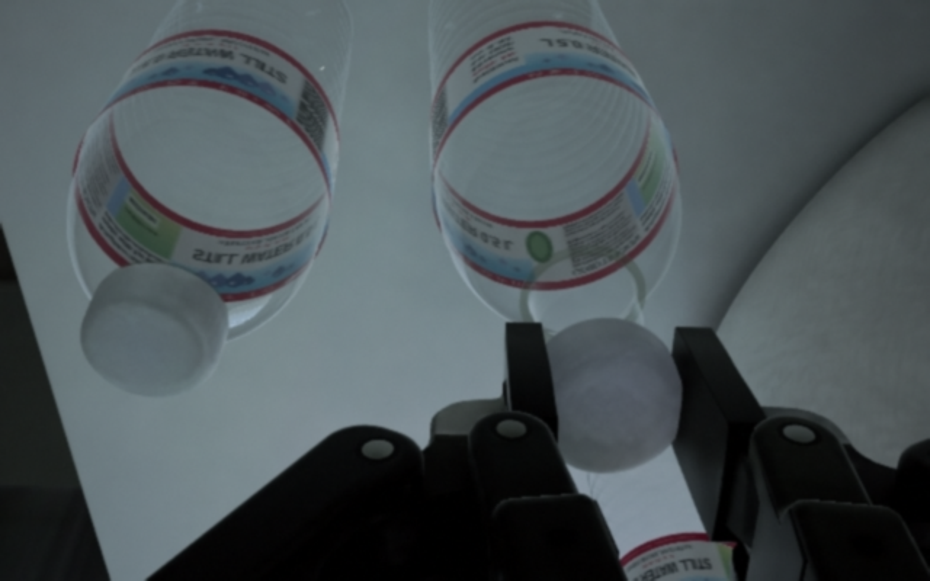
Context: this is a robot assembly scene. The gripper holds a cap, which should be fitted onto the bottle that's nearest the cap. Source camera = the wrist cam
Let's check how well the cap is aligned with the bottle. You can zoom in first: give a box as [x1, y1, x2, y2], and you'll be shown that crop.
[500, 240, 730, 470]
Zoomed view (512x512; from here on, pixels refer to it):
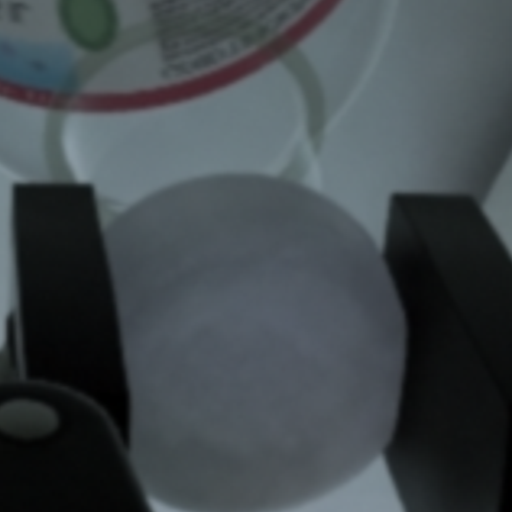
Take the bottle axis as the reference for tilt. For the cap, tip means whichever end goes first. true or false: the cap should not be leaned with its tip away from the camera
true
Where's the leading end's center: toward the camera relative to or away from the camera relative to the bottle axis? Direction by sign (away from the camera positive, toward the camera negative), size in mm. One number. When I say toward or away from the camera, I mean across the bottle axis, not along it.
0
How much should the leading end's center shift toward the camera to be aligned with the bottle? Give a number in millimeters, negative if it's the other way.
0
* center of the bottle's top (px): [202, 199]
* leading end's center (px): [227, 317]
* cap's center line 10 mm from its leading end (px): [243, 377]
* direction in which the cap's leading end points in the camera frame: [0.01, -0.39, 0.92]
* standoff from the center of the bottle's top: 17 mm
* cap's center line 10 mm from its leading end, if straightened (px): [248, 399]
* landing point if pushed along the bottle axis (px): [197, 197]
